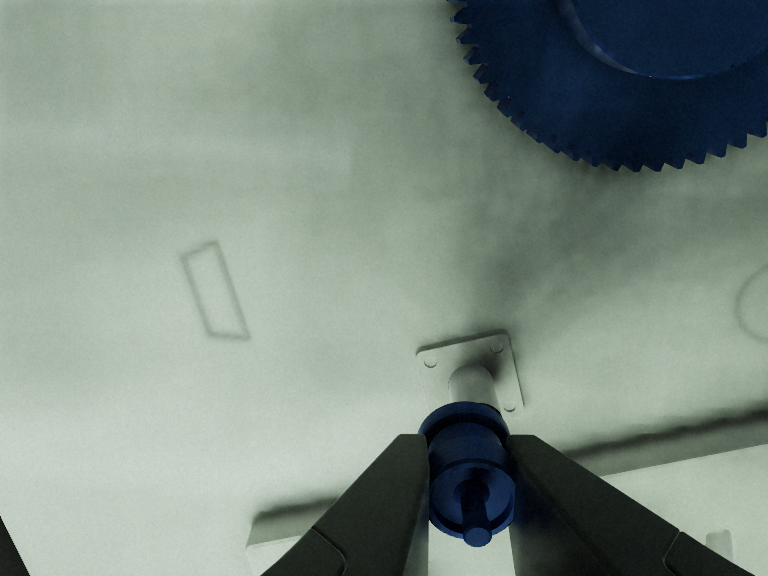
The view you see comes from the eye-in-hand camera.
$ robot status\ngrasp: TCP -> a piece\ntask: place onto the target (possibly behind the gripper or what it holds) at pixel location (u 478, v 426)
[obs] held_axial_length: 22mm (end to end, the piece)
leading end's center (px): [463, 440]
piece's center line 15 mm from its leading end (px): [471, 500]
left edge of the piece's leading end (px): [416, 447]
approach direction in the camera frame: [0.03, -0.33, 0.94]
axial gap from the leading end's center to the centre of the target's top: 6.5 mm
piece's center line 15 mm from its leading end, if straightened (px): [471, 498]
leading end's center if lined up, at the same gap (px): [482, 447]
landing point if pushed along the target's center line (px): [460, 419]
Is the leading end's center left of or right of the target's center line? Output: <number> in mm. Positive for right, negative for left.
-2.9
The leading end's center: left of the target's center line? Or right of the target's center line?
left
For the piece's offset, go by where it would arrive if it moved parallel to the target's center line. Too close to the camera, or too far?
Too close.
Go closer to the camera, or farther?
Farther.
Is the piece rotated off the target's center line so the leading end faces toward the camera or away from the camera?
toward
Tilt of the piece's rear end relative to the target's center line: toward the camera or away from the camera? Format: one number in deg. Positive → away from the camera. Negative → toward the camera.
2
